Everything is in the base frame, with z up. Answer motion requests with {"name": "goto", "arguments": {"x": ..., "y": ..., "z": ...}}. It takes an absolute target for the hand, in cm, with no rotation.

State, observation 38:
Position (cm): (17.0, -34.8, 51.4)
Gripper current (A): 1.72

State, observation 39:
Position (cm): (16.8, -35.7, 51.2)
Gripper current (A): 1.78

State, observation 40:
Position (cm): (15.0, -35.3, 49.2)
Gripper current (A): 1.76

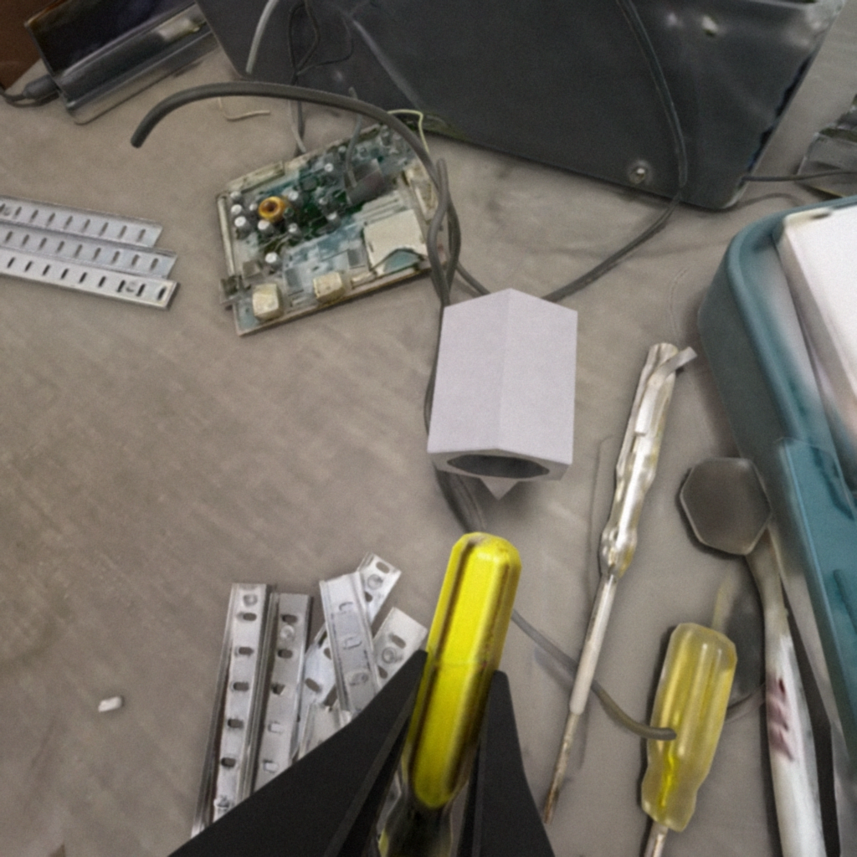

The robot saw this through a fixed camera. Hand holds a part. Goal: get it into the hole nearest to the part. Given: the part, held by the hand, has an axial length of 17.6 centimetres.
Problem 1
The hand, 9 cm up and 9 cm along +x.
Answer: {"name": "goto", "arguments": {"x": 24.0, "y": -35.3, "z": 58.2}}
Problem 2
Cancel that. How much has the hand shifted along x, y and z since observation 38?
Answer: (-2.0, -0.5, -2.2)
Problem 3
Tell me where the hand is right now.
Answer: (15.0, -35.3, 49.2)
